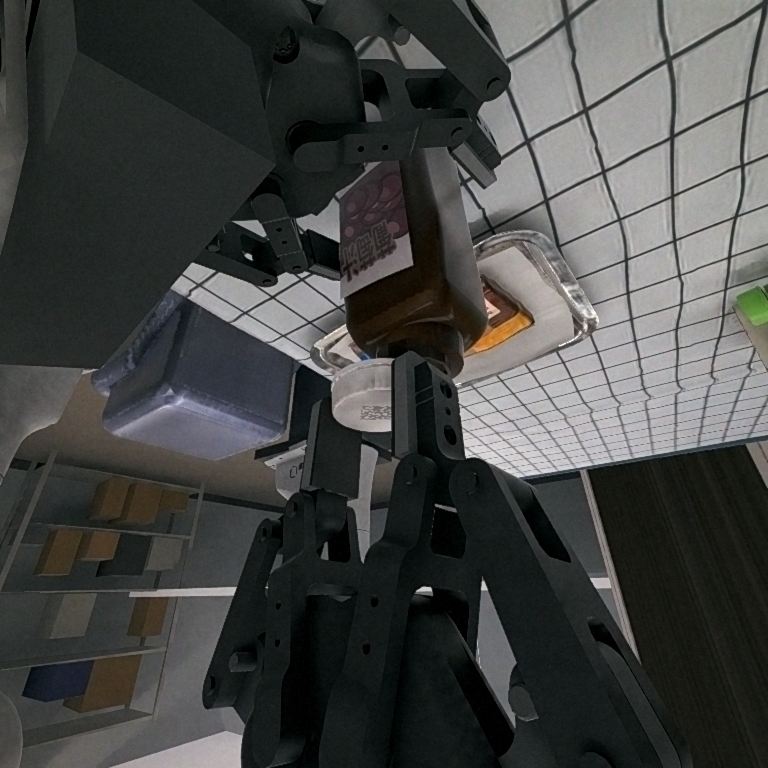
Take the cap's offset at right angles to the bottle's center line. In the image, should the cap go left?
No

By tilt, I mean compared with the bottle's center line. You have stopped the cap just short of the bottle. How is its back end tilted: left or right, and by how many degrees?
Right, 2°

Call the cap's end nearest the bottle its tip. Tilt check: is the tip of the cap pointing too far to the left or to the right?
left

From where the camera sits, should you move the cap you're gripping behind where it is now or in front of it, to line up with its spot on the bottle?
Behind
